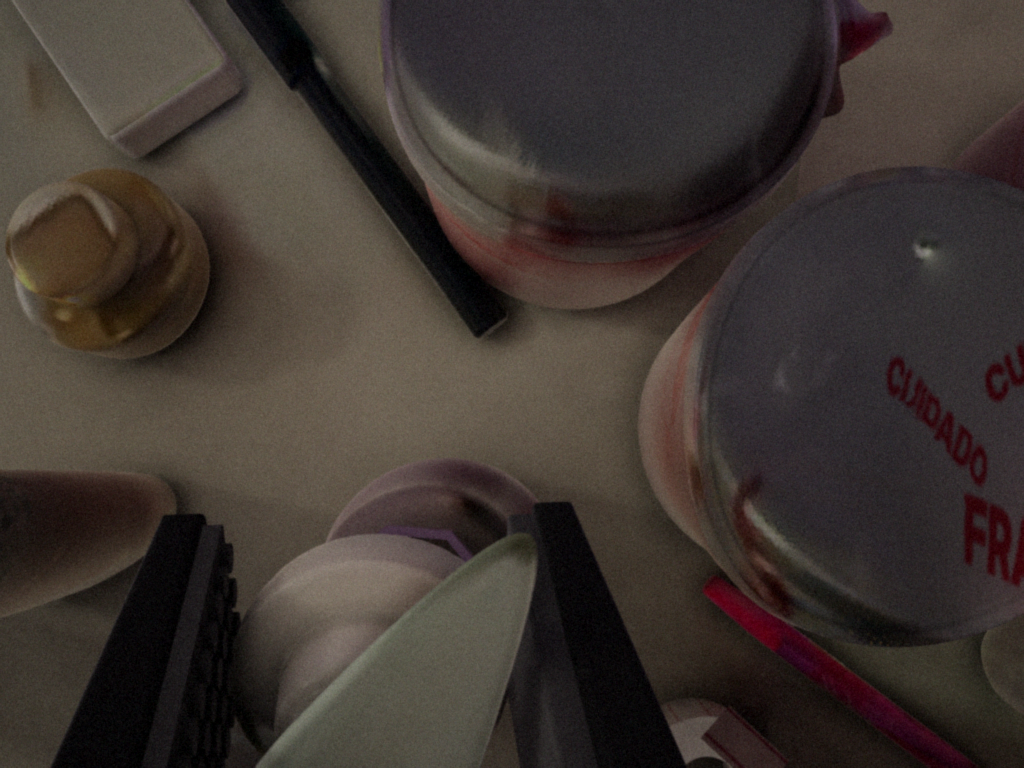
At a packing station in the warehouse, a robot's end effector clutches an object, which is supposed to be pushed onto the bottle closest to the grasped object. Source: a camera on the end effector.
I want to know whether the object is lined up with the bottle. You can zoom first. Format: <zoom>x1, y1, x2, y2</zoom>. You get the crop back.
<zoom>190, 398, 560, 768</zoom>
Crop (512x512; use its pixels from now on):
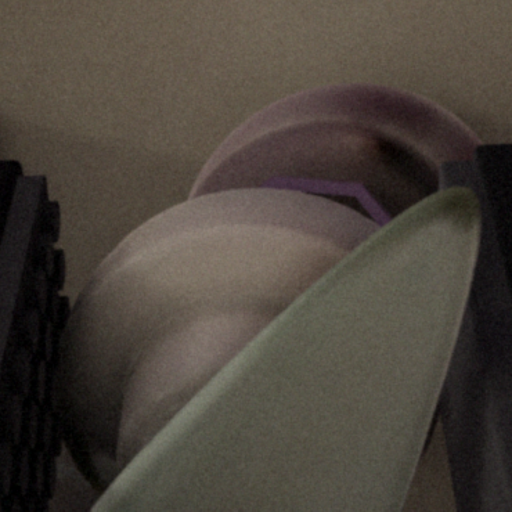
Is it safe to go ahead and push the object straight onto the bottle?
Not yet. Tilt the object's back end 5° left and 22° up in the image, pivoting on its leading end. Then push it straight on.
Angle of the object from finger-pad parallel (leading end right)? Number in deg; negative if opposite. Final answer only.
3
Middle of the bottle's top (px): [306, 292]
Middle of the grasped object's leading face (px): [261, 347]
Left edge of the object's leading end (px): [74, 356]
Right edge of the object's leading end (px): [444, 339]
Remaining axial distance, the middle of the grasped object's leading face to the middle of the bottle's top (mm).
Can't tell exactly when looking along the axis: about 26 to 42 mm. A look from the side would help.
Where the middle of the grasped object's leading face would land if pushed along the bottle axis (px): [305, 290]
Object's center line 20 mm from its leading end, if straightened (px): [223, 398]
